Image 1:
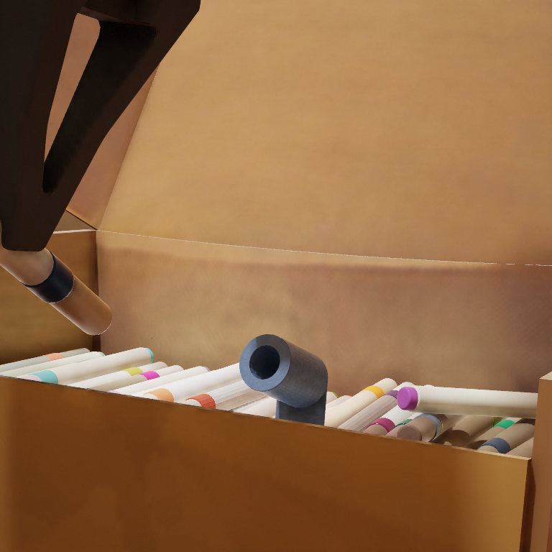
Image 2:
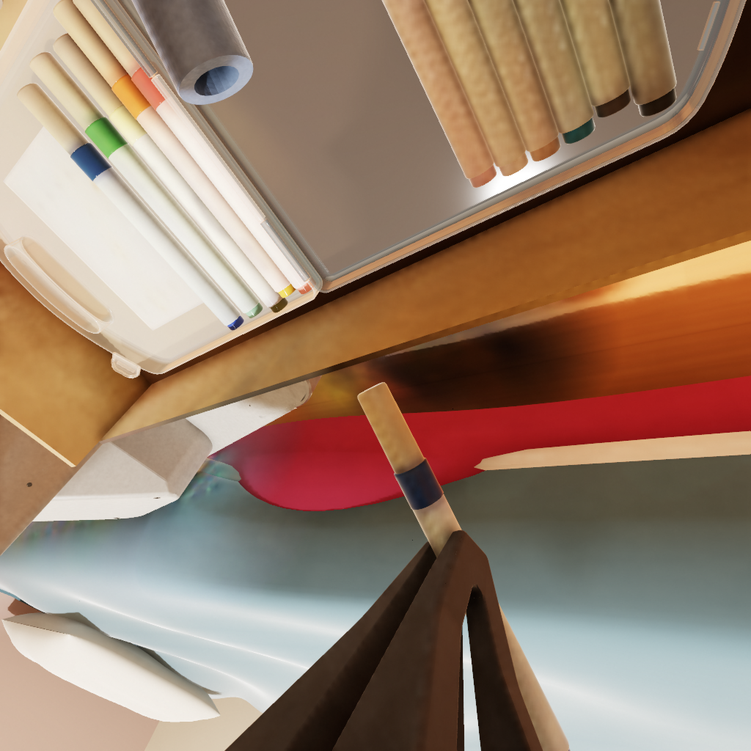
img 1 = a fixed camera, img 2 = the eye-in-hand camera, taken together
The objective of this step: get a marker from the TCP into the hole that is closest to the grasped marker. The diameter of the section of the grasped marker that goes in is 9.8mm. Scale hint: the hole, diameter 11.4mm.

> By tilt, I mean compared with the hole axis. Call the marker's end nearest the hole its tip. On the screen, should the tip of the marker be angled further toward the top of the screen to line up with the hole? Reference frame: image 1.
Yes
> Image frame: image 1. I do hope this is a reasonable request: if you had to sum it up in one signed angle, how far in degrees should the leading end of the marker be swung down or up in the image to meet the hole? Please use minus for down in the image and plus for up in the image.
+9°
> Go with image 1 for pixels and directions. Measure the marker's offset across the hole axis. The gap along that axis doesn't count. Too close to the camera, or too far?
Too far.
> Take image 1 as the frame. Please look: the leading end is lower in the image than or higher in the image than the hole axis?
lower
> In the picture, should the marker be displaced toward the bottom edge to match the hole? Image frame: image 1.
No
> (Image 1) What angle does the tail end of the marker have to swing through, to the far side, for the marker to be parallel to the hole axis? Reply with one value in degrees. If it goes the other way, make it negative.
6
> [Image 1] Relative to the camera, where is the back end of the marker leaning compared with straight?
Toward the camera
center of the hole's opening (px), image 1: (264, 362)
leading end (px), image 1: (97, 319)
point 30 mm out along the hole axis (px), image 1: (219, 341)
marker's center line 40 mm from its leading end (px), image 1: (31, 263)
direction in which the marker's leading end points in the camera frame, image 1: [0.31, 0.38, 0.87]
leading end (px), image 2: (370, 388)
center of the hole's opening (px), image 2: (216, 81)
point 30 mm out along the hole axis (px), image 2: (274, 201)
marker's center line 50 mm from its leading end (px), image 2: (445, 535)
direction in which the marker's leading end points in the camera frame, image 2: [-0.45, -0.89, -0.01]
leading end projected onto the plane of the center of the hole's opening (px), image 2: (231, 95)
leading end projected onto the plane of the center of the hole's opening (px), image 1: (248, 384)
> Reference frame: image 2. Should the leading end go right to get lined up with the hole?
no
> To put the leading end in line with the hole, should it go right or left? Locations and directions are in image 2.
left
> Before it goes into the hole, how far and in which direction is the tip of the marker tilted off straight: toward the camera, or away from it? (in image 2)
11° away from the camera
